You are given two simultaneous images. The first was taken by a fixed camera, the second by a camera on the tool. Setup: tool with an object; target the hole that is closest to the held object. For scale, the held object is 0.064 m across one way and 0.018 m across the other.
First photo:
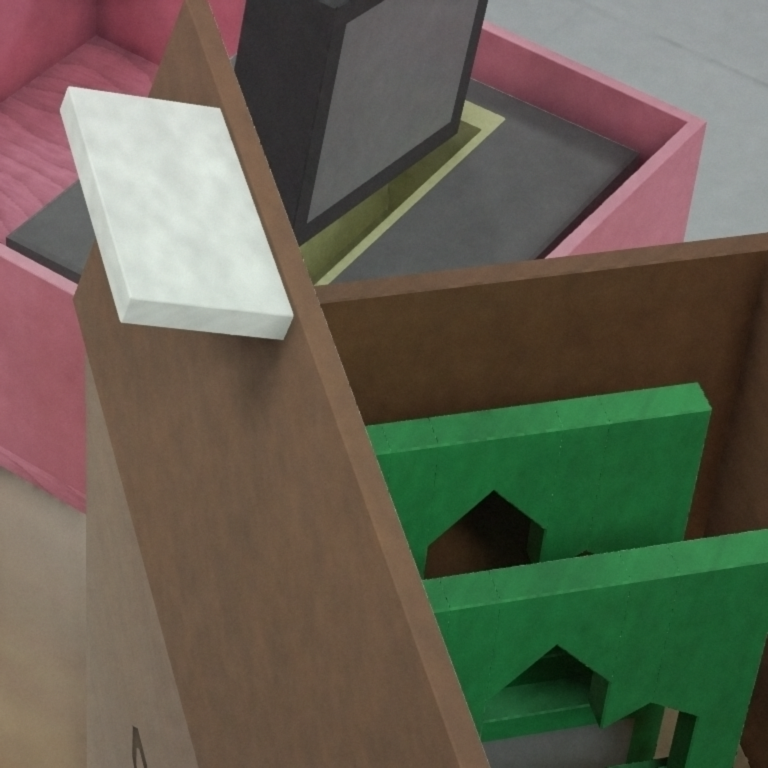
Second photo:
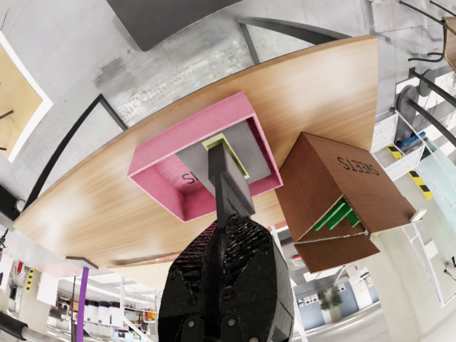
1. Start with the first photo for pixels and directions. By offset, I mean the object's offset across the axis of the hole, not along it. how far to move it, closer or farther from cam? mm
farther, 1.9 mm

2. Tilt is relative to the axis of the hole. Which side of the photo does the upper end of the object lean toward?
The right.

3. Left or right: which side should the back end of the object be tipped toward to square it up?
Left

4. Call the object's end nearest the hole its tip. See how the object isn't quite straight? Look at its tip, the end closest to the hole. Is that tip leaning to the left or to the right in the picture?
Left

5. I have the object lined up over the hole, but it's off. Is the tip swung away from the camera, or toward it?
Toward the camera.

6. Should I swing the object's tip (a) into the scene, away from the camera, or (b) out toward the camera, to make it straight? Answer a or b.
a

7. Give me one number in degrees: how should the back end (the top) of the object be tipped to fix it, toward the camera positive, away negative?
+7.4°

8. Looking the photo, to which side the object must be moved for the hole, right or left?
Right

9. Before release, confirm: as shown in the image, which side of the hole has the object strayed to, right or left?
Left
